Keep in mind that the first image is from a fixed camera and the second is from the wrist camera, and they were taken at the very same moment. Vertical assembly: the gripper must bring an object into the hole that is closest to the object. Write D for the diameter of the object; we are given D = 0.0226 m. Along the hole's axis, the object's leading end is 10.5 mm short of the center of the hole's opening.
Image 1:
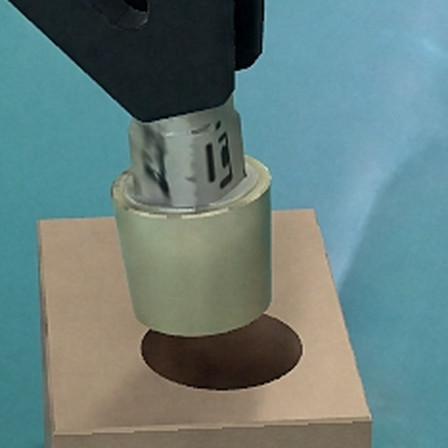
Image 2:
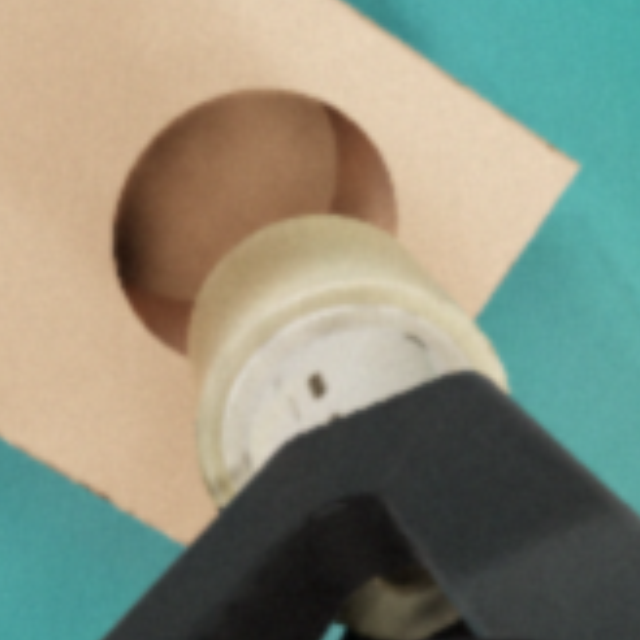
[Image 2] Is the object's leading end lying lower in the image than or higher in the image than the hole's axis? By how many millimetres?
5.7 mm lower
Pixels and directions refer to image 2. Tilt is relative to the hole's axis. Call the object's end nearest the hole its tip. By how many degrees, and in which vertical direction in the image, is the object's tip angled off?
2.1° up
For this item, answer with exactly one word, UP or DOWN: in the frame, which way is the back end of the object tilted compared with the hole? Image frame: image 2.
DOWN
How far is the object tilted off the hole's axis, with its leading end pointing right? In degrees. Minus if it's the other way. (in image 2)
5.7
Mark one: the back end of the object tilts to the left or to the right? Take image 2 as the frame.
left
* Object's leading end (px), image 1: (202, 304)
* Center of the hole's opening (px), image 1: (221, 347)
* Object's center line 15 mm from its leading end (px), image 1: (193, 210)
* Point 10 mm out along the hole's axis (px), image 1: (222, 289)
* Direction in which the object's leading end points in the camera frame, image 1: [0.10, 0.88, 0.47]
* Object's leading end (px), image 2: (314, 335)
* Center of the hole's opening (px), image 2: (257, 231)
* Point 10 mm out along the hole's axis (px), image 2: (285, 266)
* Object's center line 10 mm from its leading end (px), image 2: (334, 382)
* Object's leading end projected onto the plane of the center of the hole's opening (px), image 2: (283, 296)
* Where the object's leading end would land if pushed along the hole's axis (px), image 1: (202, 366)
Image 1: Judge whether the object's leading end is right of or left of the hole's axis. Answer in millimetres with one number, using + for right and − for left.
-2.8
